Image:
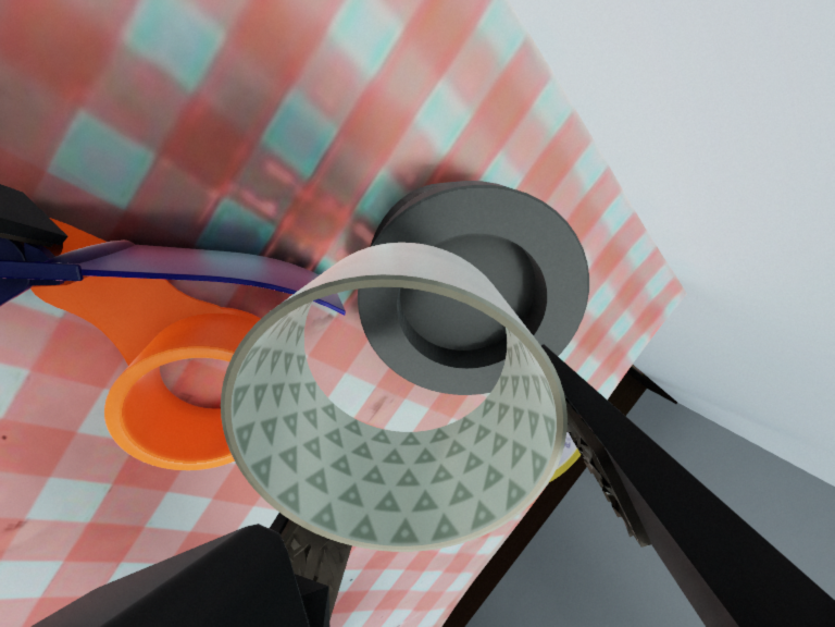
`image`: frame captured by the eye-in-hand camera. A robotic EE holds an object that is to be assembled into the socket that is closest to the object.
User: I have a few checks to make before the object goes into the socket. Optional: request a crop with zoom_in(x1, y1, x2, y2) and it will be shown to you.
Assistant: zoom_in(130, 30, 640, 540)
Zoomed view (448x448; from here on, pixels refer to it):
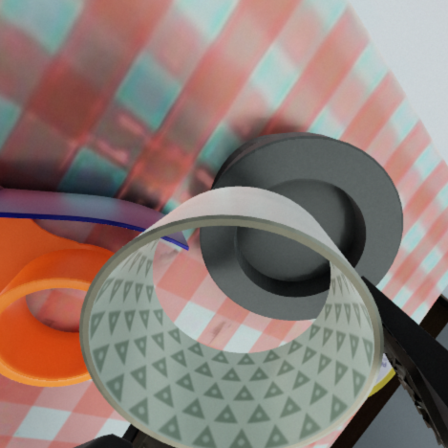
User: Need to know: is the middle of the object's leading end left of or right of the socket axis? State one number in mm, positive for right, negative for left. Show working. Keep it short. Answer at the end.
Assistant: Leading end at (241, 282), socket at (299, 244)
Gap along the axis ≈ 59.4 mm
Pushed straight in, it lands at (247, 228)
Its miss has a component of 50.0 px left
Scale that way ≈ 1.58 px/mm
Offset = 50.0 / 1.58 = 31.6 mm
Final answer: -31.6
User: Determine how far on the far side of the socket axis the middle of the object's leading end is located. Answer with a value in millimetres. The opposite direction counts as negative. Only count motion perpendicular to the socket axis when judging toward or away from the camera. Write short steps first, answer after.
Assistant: Leading end at (241, 282), socket at (299, 244)
Gap along the axis ≈ 59.4 mm
Pushed straight in, it lands at (247, 228)
Its miss has a component of 21.8 px towards the camera
Scale that way ≈ 1.43 px/mm
Offset = 21.8 / 1.43 = 15.2 mm
Final answer: -15.2
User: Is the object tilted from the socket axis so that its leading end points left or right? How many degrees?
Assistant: left, 1 degree
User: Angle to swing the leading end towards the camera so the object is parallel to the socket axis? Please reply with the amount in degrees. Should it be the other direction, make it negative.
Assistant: 6
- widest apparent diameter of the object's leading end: 190 px
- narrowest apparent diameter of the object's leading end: 169 px
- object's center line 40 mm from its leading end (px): (231, 350)
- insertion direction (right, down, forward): [0.03, -0.45, 0.89]
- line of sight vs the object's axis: 29 degrees
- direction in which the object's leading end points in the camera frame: [0.03, -0.36, 0.93]
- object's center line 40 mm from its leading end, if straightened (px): (232, 361)
